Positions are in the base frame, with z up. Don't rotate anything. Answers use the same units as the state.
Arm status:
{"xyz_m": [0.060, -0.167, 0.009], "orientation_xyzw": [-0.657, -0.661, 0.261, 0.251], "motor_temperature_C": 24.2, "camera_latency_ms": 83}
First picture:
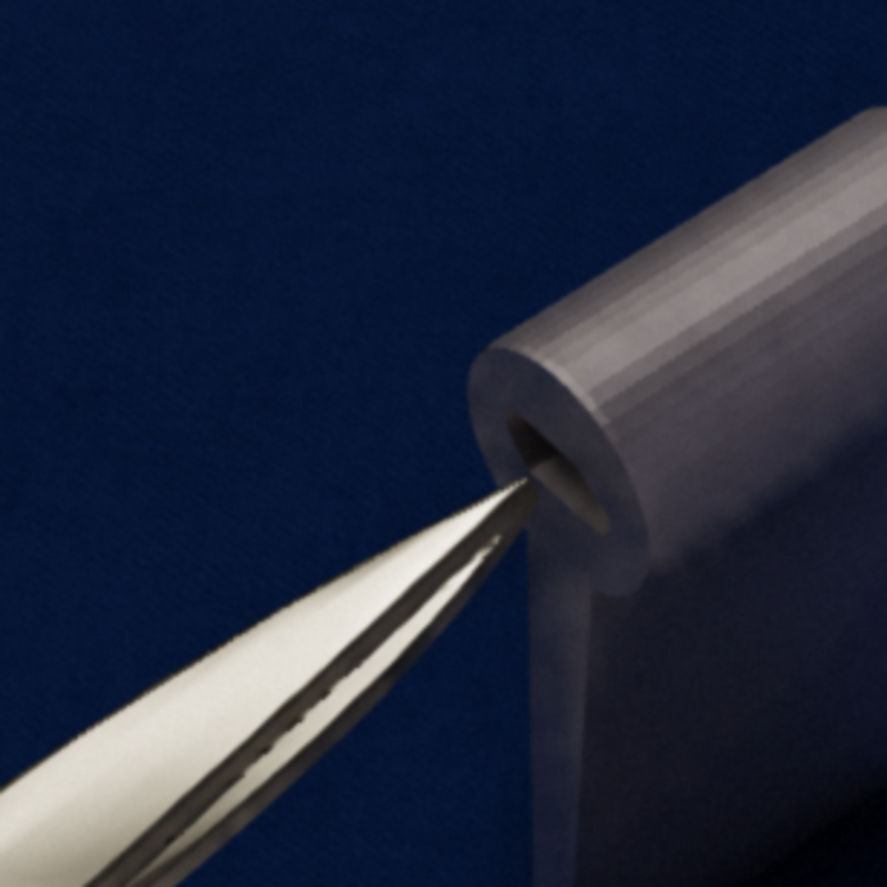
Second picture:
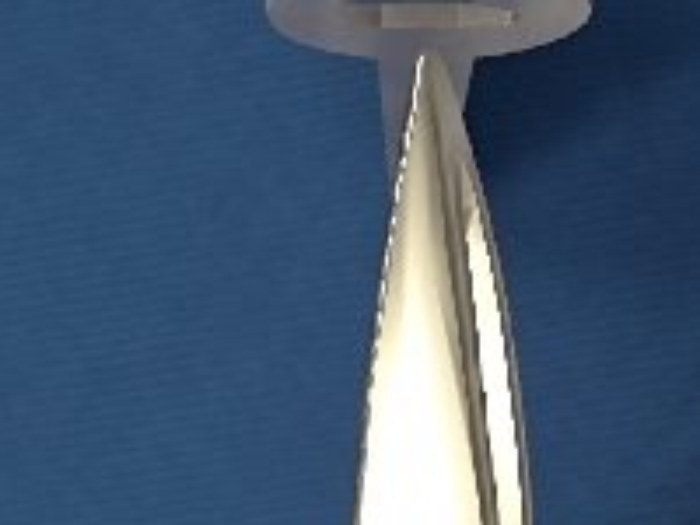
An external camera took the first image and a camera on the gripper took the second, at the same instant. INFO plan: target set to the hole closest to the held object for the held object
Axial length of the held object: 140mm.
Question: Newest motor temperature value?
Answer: 24.2 C
